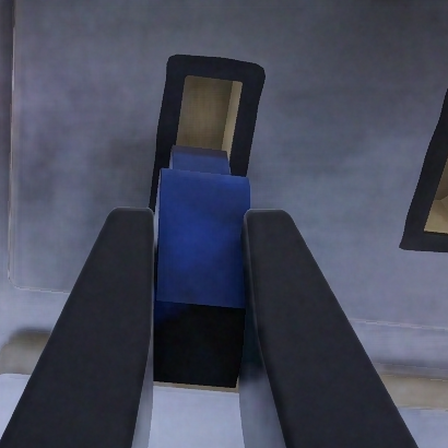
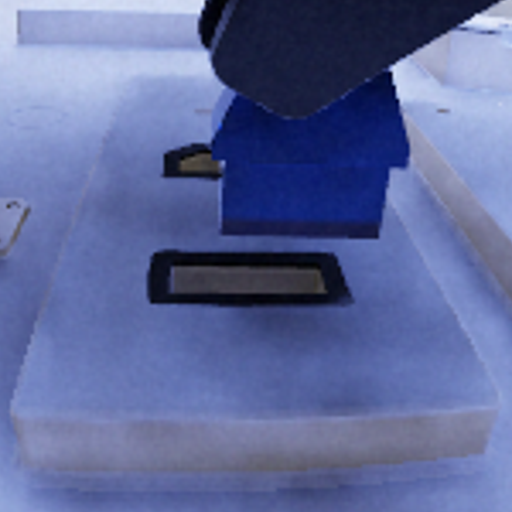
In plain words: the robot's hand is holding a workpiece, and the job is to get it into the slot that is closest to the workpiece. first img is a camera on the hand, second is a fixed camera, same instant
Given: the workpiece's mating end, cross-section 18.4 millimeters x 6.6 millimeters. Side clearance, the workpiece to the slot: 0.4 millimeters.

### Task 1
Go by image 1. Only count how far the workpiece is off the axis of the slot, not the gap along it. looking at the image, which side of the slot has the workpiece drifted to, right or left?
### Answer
left

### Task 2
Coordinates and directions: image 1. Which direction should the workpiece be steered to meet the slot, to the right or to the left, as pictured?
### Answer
It should be steered to the right.

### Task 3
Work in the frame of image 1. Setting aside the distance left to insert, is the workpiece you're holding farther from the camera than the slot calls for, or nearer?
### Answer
Farther

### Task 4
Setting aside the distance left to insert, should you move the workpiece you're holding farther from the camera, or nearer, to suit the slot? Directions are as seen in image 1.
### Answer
Nearer

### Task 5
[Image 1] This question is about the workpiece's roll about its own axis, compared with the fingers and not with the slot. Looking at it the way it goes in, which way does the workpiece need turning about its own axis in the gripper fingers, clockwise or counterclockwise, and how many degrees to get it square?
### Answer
6° counterclockwise

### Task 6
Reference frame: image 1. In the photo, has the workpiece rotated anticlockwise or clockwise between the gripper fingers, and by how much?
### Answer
It has rotated 6° clockwise between the fingers.

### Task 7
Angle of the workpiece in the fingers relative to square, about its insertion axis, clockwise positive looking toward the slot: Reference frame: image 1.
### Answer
+6°
